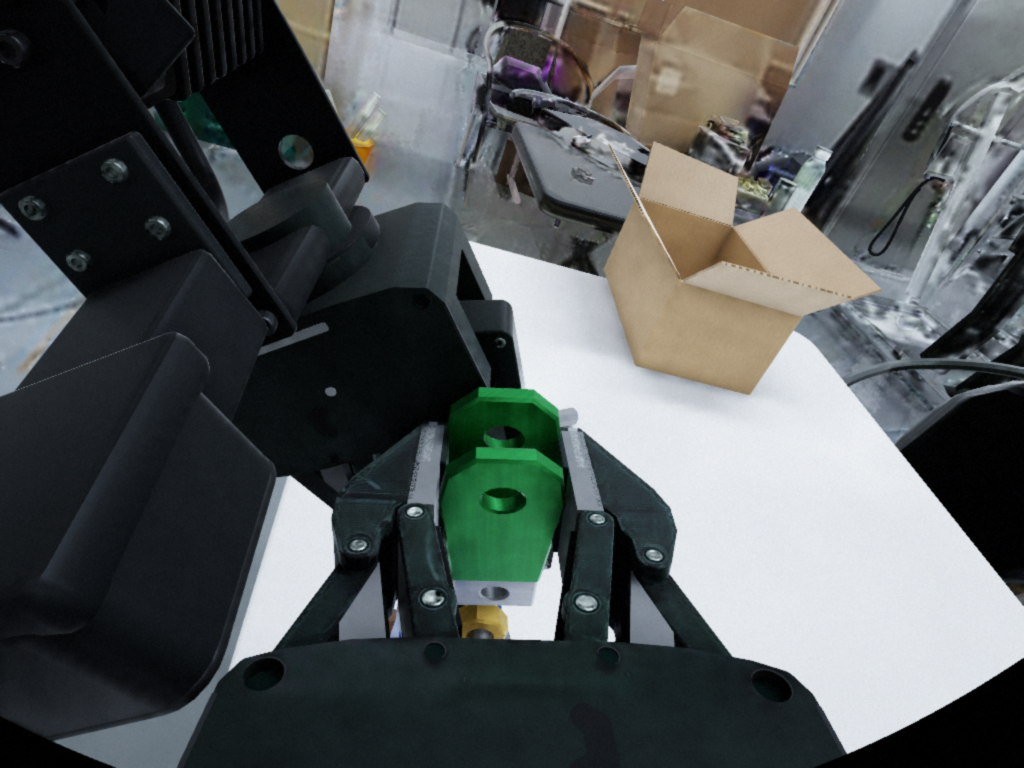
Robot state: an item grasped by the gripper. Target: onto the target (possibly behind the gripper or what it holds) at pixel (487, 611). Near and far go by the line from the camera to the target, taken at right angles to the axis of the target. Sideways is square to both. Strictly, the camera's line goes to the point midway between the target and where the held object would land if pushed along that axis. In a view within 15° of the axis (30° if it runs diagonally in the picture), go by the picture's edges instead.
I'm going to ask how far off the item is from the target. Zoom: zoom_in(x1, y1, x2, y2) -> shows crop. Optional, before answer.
zoom_in(440, 460, 620, 640)
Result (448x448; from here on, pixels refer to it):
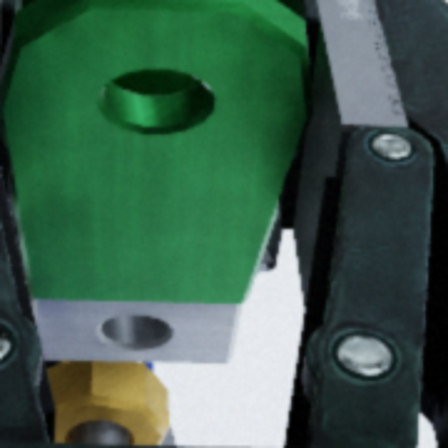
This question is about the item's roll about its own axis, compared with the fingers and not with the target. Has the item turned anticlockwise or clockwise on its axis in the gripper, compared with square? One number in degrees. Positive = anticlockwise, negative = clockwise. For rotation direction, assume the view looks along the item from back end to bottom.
0
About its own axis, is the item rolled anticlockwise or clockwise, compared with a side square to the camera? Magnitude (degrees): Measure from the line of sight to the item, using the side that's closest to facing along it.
4° anticlockwise
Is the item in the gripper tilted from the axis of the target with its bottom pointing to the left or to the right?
right
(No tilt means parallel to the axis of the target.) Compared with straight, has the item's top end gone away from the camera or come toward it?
Toward
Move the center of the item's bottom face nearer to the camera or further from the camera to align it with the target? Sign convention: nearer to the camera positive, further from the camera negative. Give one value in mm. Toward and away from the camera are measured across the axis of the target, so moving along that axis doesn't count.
+0.9
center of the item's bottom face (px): (132, 294)
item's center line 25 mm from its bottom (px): (140, 197)
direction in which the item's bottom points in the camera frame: [-0.06, 0.69, 0.72]
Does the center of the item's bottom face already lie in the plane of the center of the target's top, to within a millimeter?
no
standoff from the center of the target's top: 15.7 mm
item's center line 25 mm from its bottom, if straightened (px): (191, 173)
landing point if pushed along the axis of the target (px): (99, 362)
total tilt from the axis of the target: 18°
